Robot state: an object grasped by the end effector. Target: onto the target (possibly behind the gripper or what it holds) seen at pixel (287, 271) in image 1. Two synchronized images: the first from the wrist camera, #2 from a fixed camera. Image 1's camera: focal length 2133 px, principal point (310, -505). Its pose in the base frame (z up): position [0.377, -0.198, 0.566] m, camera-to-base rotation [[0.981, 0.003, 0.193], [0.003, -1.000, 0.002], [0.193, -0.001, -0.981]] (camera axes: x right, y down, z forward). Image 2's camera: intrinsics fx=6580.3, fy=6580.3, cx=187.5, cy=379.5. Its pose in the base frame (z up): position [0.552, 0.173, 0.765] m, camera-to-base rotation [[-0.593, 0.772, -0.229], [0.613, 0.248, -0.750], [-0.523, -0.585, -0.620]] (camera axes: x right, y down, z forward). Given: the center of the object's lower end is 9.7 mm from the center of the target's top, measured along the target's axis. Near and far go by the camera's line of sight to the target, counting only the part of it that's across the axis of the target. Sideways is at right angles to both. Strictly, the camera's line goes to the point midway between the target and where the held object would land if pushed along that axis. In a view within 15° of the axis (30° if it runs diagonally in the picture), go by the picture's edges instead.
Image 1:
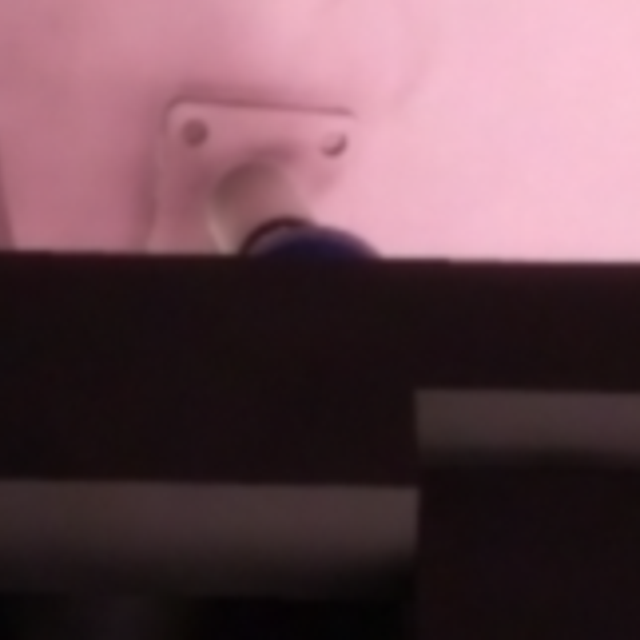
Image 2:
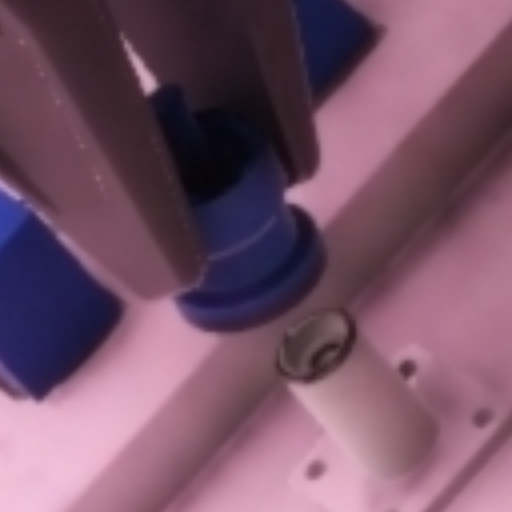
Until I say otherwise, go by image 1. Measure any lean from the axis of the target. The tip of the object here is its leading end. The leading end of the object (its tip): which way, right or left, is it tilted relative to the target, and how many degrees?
Right, 8°
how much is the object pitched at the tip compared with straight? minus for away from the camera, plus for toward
-8°
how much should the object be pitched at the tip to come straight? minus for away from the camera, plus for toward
+8°
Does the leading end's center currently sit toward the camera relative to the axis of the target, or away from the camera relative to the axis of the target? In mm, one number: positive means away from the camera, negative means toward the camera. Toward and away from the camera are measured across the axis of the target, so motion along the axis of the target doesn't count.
0.3
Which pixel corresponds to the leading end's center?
(313, 319)
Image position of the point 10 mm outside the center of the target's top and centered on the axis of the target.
(311, 318)
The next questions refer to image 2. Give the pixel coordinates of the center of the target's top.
(313, 343)
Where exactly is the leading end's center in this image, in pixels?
(253, 280)
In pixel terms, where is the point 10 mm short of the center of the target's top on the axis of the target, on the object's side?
(255, 276)
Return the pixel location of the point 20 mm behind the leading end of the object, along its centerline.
(170, 114)
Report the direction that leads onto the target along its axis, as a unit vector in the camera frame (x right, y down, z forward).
[0.52, 0.59, 0.62]
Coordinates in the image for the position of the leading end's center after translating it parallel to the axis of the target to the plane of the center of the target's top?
(309, 345)
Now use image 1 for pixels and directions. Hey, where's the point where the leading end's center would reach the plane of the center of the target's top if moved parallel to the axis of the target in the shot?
(289, 274)
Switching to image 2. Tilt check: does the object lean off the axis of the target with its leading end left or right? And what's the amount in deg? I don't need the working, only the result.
Left, 11 degrees
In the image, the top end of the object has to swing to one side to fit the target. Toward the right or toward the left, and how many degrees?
Toward the left, 11°
